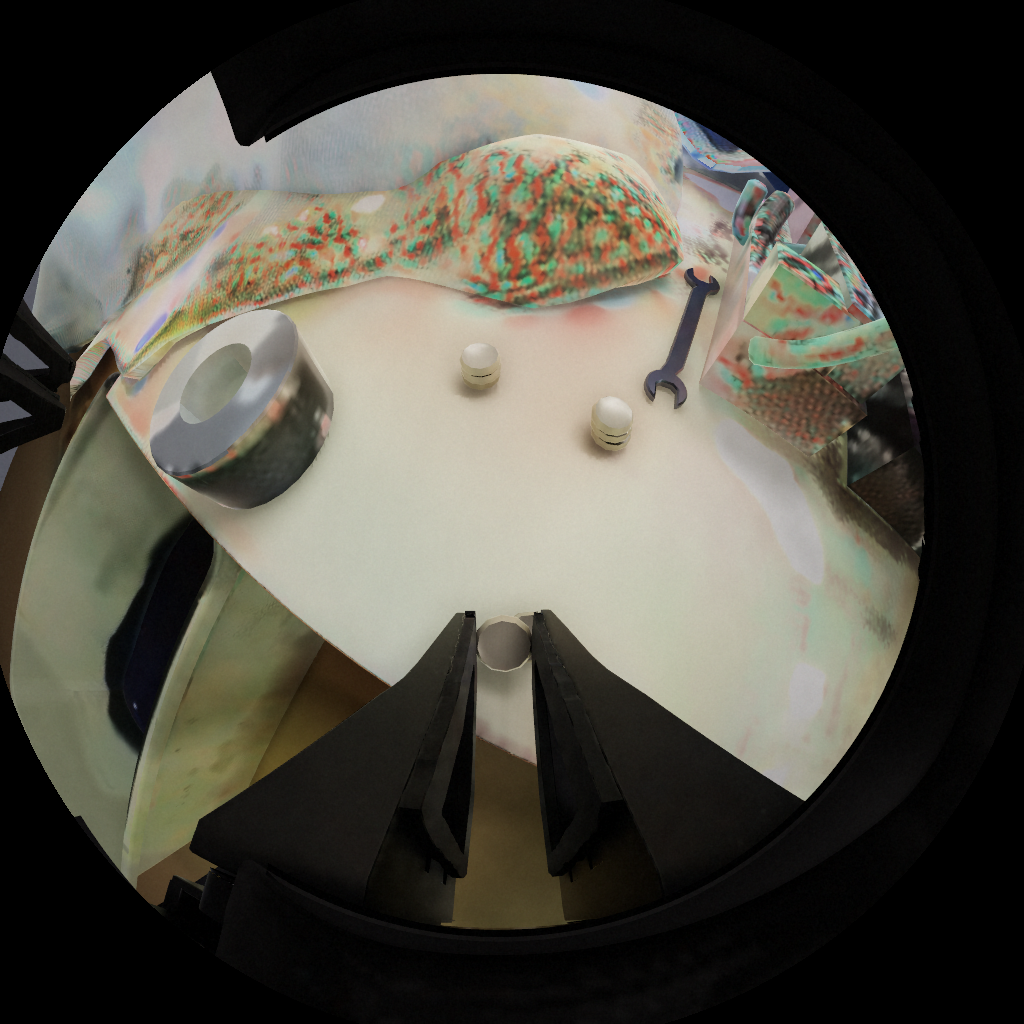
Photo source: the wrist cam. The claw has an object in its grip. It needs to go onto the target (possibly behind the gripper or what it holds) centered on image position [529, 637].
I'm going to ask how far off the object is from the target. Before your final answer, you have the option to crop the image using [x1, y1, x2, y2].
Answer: [400, 550, 590, 740]
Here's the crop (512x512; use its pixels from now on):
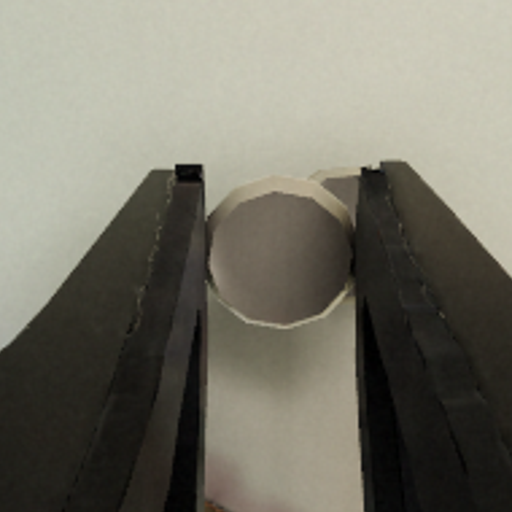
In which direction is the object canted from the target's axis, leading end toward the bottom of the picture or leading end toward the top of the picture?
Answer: up
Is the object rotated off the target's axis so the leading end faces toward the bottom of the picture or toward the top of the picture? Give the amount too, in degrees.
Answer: up, 15°
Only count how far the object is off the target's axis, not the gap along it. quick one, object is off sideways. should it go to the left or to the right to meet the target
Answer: to the right
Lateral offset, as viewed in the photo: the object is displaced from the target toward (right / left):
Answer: Left
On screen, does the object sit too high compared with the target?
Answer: No
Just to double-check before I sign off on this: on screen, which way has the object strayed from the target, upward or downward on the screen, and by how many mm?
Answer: Downward, 0.8 mm
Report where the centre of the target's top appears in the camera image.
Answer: (349,236)
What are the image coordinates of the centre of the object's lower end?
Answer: (279,246)
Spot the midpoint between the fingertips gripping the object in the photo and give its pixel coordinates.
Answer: (280,213)
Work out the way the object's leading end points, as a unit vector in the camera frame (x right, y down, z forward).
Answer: [-0.04, 0.05, 1.00]
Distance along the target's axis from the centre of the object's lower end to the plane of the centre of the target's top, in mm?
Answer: Unclear when looking along the axis: roughly 0 to 12 mm. A side view would settle it.
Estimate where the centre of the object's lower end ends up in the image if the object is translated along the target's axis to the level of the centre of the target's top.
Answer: (279,243)
